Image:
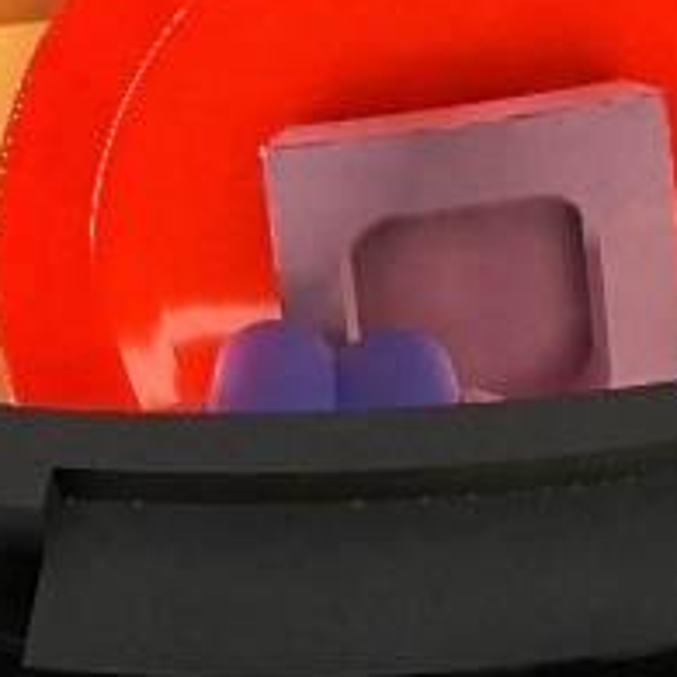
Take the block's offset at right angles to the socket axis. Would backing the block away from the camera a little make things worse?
Yes
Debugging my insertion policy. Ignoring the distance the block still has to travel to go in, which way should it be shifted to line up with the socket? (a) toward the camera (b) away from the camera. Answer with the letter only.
a
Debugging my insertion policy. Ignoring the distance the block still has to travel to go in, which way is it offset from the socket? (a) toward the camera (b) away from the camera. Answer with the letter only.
b
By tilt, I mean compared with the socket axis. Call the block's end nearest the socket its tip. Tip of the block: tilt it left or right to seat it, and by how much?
Right by 6°
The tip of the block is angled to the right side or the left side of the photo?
It is angled to the left side.
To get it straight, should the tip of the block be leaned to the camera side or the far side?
Lean it 6° to the far side.
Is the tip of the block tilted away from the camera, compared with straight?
No
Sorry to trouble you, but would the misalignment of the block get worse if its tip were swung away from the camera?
No
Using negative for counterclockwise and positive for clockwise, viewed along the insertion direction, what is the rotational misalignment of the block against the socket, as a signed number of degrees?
+13°
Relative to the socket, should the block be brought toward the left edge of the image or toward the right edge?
It should be brought toward the right edge.
